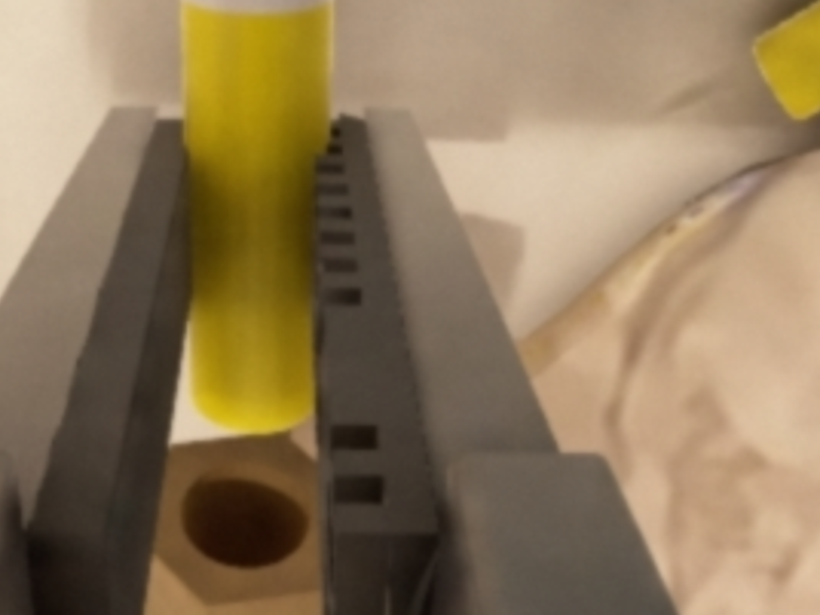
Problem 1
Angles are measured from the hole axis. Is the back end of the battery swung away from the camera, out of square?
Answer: Yes

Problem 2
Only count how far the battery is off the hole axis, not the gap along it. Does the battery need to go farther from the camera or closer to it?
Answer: Closer to the camera, by 2 mm.

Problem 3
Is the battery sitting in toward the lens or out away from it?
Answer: out

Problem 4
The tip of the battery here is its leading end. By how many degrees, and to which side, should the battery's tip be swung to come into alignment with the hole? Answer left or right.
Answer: 4 degrees, left

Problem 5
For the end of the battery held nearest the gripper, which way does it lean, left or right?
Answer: left

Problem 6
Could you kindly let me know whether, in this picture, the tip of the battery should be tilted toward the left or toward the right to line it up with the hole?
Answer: The tip should be tilted toward the left.
